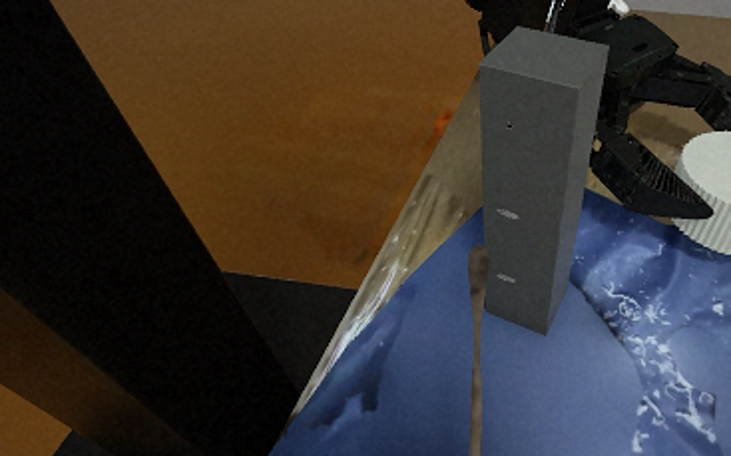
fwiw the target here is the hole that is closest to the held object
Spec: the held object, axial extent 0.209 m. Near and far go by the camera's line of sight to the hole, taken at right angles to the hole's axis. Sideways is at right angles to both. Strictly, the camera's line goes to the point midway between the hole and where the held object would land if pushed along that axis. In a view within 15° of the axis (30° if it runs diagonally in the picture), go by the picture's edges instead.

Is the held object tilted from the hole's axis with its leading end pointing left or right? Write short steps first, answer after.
Leading end at (478,244)
50 mm back along its center line: (477,340)
If it were straight, that would be at (420,329)
The difference has a component of 53.4 px right
At about 2.55 px/mm, that's 53.4 / 2.55 = 20.9 mm
Its tail end leans asin(20.9 / 50) = 25° that way, so its leading end points left
So: Left

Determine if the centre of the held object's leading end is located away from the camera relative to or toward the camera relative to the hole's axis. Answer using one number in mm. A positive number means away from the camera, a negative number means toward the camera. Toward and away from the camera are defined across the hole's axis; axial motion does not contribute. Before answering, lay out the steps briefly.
Leading end at (478,244), hole at (507,213)
Gap along the axis ≈ 30.7 mm
Pushed straight in, it lands at (506,203)
Its miss has a component of 8.3 px toward the camera
Scale that way ≈ 1.31 px/mm
Offset = 8.3 / 1.31 = 6.3 mm
So: -6.3
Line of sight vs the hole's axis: 49°
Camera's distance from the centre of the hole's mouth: 24.7 cm
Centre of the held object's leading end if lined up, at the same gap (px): (480,254)
